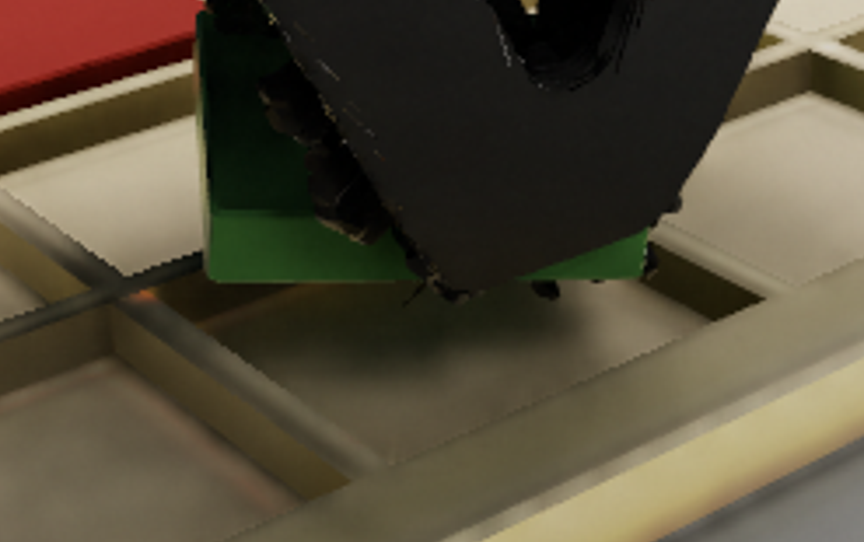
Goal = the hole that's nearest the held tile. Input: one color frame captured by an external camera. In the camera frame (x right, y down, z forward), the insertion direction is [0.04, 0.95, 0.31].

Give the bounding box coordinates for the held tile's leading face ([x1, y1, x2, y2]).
[192, 69, 644, 285]
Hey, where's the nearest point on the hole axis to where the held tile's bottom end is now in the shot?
[446, 212]
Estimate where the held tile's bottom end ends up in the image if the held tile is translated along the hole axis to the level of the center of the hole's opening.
[410, 248]
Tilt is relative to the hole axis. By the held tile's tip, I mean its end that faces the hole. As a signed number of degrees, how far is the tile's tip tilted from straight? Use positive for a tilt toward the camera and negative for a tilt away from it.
-6°
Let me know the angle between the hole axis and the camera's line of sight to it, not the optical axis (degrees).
62°
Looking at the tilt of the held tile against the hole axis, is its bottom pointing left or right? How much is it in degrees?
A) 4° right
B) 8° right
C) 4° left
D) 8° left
D
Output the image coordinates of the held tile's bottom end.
[404, 169]
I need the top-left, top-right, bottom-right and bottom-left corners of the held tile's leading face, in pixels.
[192, 69], [568, 73], [644, 282], [205, 285]
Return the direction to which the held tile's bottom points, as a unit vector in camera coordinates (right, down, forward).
[-0.11, 0.91, 0.39]
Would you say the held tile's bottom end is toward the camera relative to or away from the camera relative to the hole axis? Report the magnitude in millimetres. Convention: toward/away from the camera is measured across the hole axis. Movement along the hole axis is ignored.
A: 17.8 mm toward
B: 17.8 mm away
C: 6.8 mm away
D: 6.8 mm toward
C
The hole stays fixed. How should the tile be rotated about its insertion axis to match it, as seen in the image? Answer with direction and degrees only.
counterclockwise 28 degrees
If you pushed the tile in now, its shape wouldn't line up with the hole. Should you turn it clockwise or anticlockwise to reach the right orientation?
Turn it anticlockwise.
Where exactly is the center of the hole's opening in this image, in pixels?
[451, 295]
